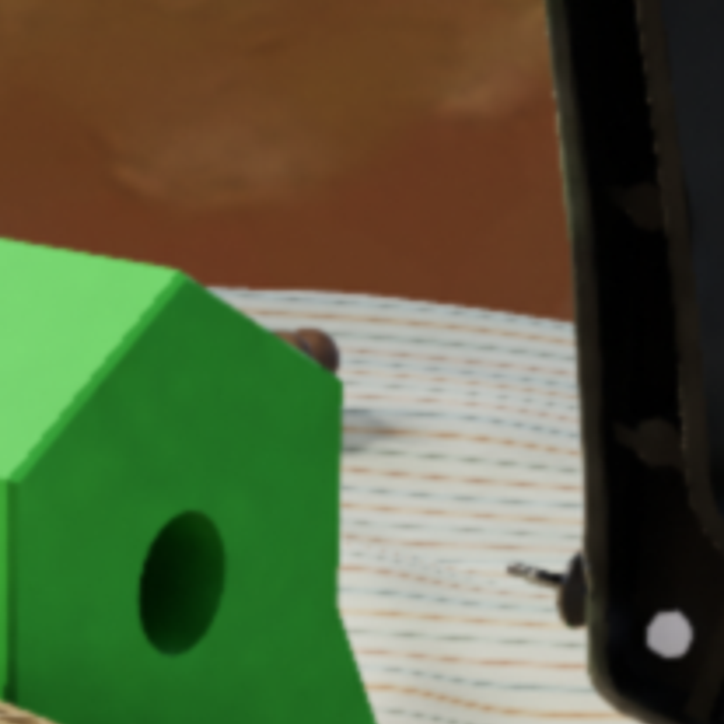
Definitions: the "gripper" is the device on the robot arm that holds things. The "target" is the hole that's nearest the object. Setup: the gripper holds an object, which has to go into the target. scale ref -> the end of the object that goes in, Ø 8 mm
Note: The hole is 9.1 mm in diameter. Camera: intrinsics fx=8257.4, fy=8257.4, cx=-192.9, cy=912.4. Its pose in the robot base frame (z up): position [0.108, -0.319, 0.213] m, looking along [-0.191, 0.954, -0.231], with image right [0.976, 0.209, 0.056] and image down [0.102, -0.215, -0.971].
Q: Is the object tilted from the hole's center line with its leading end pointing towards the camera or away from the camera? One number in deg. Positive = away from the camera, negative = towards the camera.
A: -1

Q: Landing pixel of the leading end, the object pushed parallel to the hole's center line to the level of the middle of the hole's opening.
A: [140, 495]

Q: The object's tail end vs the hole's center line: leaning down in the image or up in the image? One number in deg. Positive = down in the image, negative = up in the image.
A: +4

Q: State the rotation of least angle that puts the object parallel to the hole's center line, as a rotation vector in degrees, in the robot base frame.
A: [-2, -4, 0]

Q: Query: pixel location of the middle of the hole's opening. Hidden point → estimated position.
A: [182, 583]

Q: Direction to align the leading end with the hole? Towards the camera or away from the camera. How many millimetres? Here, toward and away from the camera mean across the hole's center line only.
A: Away, 6.2 mm

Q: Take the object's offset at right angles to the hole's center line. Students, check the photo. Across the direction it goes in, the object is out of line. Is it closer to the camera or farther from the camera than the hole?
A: Closer

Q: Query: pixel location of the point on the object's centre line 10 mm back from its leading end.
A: [649, 607]

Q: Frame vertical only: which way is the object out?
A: Toward the top

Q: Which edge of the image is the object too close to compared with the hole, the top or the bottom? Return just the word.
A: top

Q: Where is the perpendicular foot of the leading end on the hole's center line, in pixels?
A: [547, 657]

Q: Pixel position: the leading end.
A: [508, 567]

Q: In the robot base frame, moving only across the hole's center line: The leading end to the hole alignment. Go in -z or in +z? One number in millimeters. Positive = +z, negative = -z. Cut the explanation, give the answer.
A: -6.1

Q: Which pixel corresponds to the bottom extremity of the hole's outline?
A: [167, 655]

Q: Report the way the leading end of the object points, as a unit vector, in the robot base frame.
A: [-0.89, 0.45, 0.07]

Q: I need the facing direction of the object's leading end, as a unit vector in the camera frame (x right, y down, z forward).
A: [-0.77, -0.26, 0.58]

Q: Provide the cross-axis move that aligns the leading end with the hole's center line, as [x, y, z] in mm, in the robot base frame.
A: [2.2, 4.4, -6.1]
